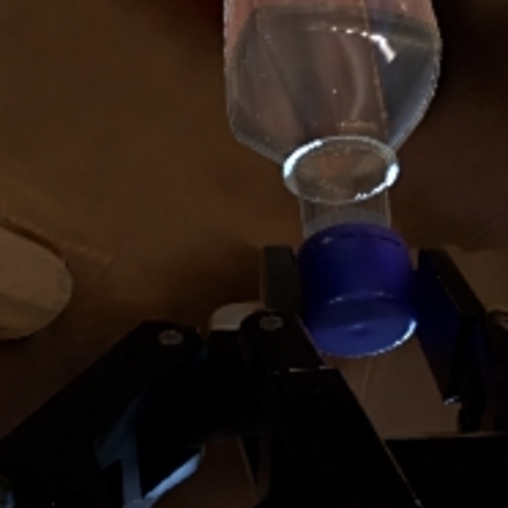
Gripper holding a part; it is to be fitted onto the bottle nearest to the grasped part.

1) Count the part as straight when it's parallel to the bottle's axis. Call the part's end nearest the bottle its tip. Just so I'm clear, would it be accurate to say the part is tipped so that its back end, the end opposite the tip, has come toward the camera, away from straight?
Yes
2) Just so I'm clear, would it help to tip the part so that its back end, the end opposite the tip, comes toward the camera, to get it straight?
No
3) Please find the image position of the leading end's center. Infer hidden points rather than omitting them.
[351, 258]
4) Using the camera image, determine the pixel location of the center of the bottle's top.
[347, 230]
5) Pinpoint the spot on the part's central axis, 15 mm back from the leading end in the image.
[356, 306]
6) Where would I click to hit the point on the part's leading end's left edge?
[293, 264]
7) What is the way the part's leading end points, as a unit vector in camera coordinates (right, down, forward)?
[0.04, -0.77, 0.64]
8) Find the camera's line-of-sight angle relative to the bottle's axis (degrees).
61°
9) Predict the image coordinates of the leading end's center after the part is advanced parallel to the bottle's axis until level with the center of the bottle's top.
[348, 230]
